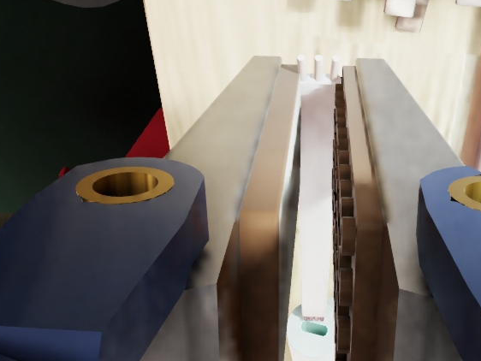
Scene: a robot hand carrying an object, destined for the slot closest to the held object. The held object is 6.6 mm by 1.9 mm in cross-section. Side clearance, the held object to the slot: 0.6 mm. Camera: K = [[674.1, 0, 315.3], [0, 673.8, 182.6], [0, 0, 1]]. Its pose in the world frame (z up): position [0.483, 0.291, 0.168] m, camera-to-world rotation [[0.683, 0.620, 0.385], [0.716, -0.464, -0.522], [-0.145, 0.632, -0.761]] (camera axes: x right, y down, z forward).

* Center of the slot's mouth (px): (314, 328)
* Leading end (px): (313, 319)
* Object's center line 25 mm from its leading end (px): (314, 286)
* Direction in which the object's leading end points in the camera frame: [-0.01, 0.50, 0.87]

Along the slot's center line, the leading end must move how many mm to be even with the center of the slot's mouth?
Hard to tell from nearly end-on: roughly 0 to 20 mm. A look from the side would help.
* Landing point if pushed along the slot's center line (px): (313, 321)
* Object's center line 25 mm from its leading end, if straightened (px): (313, 298)

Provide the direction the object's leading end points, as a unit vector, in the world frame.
[0.64, -0.69, -0.34]

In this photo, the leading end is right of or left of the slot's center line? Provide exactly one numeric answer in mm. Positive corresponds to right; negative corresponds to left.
-0.1

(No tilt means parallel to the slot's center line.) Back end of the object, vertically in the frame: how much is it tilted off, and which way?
7°, up

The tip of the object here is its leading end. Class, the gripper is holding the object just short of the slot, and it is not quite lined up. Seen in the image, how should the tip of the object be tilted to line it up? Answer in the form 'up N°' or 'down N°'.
up 7°

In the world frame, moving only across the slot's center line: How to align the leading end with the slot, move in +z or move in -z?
+z

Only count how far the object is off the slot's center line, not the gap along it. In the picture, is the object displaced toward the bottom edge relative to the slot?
No

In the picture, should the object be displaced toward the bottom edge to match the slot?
Yes

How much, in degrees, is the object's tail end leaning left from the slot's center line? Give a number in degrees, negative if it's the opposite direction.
-1

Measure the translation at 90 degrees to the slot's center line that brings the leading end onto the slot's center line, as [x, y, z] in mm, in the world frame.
[1.0, -0.4, 1.9]

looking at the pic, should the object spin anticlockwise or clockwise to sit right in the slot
clockwise

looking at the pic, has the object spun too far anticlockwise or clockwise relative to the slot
anticlockwise

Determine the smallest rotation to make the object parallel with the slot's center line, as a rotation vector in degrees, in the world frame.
[5, 5, 0]
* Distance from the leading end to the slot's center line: 2.1 mm
